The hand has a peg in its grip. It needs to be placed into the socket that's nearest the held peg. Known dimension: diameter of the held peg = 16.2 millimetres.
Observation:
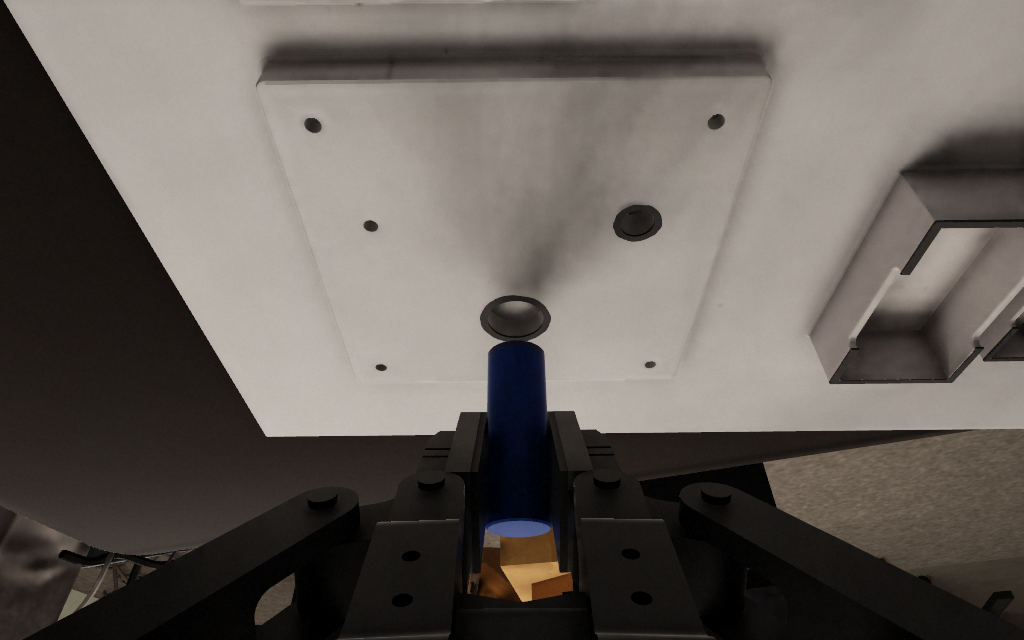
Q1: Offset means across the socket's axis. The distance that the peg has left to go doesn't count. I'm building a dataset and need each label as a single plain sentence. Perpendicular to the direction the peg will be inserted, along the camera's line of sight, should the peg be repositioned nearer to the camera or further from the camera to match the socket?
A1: It should be repositioned further from the camera.
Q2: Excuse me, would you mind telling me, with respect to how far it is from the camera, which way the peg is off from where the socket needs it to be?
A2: Too near the camera
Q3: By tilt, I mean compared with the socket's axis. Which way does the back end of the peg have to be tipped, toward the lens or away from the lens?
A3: Toward the lens
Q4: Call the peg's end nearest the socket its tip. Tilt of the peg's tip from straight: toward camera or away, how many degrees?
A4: Toward, 8°
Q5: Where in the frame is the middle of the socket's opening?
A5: (515, 320)
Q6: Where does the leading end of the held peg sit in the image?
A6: (516, 354)
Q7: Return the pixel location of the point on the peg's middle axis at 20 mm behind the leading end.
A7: (517, 418)
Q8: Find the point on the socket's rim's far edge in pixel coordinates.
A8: (515, 338)
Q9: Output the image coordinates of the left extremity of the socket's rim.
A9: (487, 320)
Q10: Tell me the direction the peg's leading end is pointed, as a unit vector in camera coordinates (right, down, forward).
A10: [-0.01, -0.83, 0.55]
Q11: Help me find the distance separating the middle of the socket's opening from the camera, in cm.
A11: 18.7 cm
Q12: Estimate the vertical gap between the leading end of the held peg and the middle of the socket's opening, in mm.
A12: 15.6
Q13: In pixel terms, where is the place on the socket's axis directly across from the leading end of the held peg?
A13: (516, 360)
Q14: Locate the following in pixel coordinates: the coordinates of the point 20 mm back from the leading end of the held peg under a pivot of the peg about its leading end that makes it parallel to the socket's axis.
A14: (517, 413)
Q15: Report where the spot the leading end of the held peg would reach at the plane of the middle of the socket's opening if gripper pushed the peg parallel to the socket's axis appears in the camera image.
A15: (515, 313)
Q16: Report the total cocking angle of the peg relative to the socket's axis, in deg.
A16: 8
